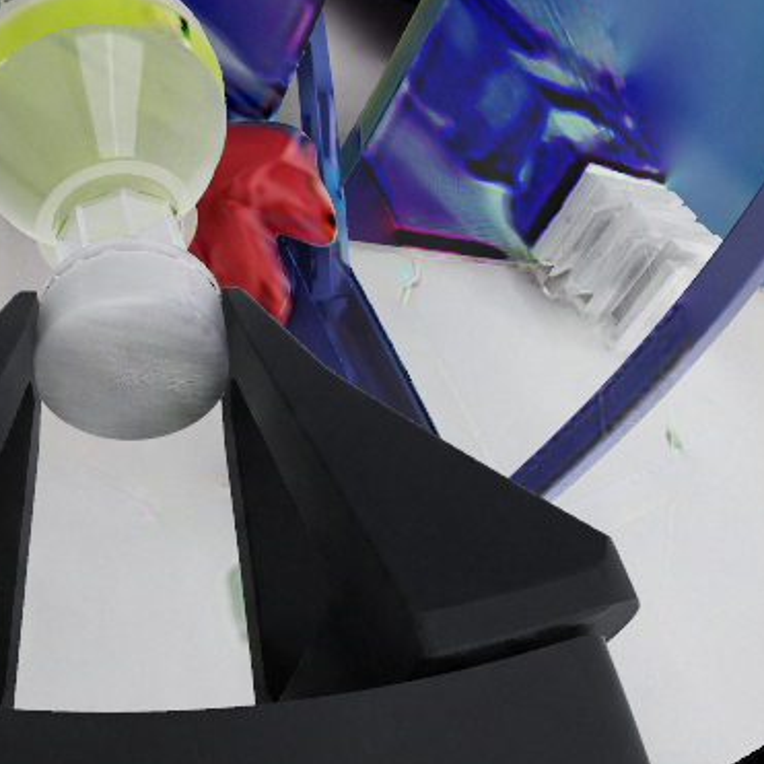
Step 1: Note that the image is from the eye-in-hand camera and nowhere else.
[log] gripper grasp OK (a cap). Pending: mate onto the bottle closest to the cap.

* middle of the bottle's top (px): [129, 280]
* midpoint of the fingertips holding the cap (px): [130, 319]
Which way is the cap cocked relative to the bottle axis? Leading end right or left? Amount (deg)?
8 degrees right
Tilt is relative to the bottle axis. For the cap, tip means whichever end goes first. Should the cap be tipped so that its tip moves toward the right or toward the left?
Its tip should move toward the left.
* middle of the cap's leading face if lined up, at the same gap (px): [140, 325]
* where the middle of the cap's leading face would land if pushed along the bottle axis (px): [120, 268]
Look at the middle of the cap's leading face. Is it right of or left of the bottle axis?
left
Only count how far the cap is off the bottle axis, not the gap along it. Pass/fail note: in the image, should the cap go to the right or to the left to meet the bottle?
To the right
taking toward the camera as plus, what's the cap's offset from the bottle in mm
+4 mm
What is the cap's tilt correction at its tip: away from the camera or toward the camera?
The tip needs 11° toward the camera.
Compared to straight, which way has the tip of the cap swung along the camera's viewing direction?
Away from the camera
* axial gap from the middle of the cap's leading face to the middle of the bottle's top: 11 mm
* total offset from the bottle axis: 4 mm
